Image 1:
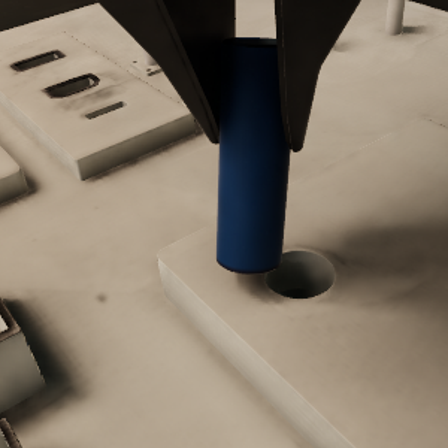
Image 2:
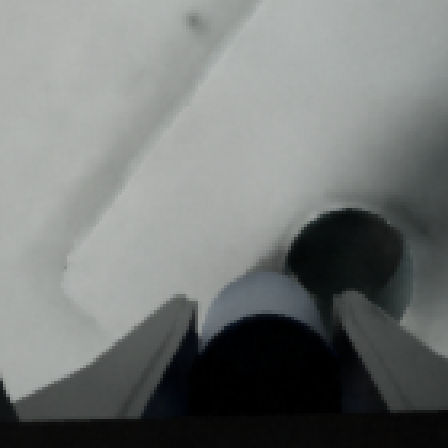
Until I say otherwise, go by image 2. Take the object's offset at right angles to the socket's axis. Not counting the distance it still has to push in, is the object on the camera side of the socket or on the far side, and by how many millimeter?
On the far side, 4.3 mm.
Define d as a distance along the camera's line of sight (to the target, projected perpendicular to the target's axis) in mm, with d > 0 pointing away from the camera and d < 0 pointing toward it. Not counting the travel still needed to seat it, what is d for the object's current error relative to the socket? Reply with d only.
4.3
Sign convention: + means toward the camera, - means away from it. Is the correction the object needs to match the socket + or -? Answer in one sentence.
The correction is +.
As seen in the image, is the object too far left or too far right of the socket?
Too far left
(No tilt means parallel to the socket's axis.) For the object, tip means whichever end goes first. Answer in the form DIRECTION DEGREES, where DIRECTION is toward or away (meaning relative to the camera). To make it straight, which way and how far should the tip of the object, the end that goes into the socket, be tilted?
toward 17
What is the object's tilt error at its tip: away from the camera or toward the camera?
The tip is off by 17° away from the camera.
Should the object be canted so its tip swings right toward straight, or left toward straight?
Right
